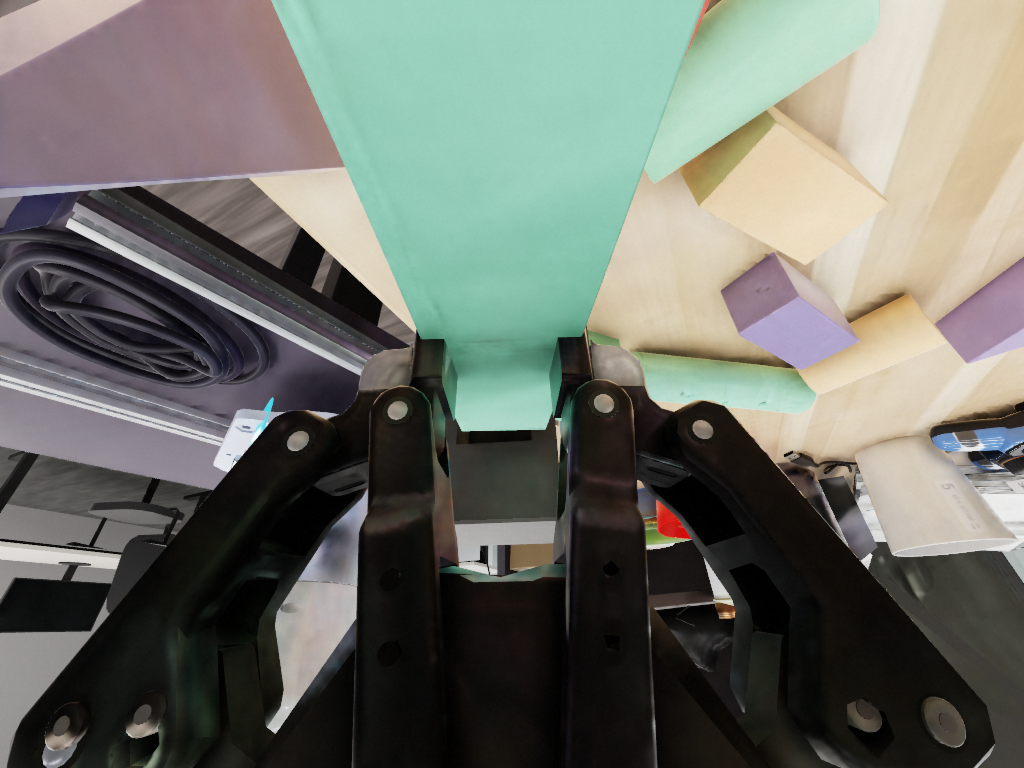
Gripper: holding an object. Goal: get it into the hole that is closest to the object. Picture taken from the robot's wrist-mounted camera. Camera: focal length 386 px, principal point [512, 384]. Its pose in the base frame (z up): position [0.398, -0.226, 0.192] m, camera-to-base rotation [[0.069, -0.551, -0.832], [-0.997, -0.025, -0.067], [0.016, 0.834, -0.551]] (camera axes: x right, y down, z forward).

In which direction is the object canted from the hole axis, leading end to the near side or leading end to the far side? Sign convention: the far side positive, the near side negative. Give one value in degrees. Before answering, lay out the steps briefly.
Leading end at [503, 352]
50 mm back along its center line: [501, 289]
If it were straight, that would be at [486, 267]
The difference has a component of 21.8 px to the near side
At about 1.92 px/mm, that's 21.8 / 1.92 = 11.4 mm
Its back end leans asin(11.4 / 50) = 13° that way, so its leading end points to the far side
=> 13

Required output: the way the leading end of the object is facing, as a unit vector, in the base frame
[-0.97, -0.06, -0.21]

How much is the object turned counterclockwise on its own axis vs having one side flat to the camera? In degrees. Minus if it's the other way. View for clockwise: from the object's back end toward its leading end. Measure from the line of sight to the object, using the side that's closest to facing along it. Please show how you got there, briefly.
Across its leading end, its midline runs from [463, 352] to [542, 352]
Square to the camera, that would run from [463, 353] to [542, 351]
So it's rolled about 1° clockwise
=> -1

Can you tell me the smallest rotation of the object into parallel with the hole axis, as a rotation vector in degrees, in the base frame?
[-2, 12, 6]

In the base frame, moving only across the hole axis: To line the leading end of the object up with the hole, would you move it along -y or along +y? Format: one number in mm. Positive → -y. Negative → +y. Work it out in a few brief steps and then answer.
Move right ≈ -7.0 mm, along [0.17, -0.97, -0.18]
Move to the far side ≈ 8.2 mm, along [-0.03, 0.17, -0.98]
y: -7.0 × -0.97 + 8.2 × 0.17 = 8.2 mm
=> -8.2

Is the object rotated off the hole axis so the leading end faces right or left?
left

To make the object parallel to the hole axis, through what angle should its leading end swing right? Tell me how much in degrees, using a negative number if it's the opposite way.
4

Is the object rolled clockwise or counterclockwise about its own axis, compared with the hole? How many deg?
0°

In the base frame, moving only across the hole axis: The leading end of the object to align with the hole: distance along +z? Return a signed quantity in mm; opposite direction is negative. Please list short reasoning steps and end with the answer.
Move right ≈ -7.0 mm, along [0.17, -0.97, -0.18]
Move to the far side ≈ 8.2 mm, along [-0.03, 0.17, -0.98]
z: -7.0 × -0.18 + 8.2 × -0.98 = -6.8 mm
=> -6.8

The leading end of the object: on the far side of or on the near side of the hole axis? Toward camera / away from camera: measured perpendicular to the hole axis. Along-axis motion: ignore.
near side

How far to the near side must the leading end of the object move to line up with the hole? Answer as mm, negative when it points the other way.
-8.2

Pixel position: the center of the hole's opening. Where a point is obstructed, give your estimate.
[494, 378]

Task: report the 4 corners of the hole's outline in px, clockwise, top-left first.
[464, 327], [526, 323], [531, 440], [455, 444]

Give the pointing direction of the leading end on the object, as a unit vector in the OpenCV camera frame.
[-0.01, 0.36, 0.93]

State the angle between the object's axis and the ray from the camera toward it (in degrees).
26°

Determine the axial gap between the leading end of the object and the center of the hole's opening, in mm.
30.6 mm

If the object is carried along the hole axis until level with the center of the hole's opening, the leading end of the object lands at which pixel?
[509, 387]

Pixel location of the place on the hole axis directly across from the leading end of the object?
[485, 342]
